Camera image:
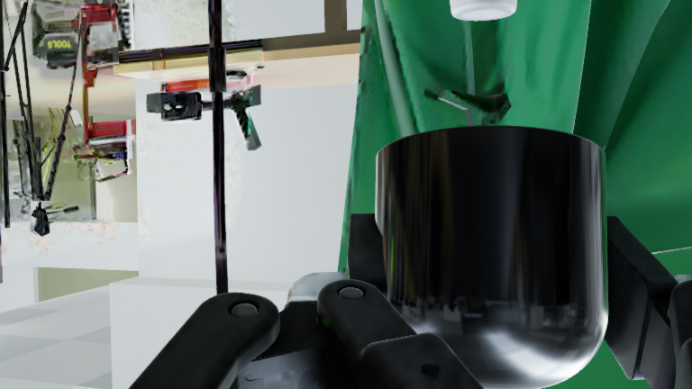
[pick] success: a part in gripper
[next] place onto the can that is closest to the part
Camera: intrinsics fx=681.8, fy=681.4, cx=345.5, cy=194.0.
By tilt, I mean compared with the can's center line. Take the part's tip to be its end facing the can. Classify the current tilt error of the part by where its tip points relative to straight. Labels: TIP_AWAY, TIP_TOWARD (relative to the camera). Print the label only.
TIP_AWAY
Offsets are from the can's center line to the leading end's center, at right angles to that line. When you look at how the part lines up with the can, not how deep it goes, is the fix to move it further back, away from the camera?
Yes
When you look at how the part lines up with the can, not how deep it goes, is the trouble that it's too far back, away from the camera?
No
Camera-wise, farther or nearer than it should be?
Nearer
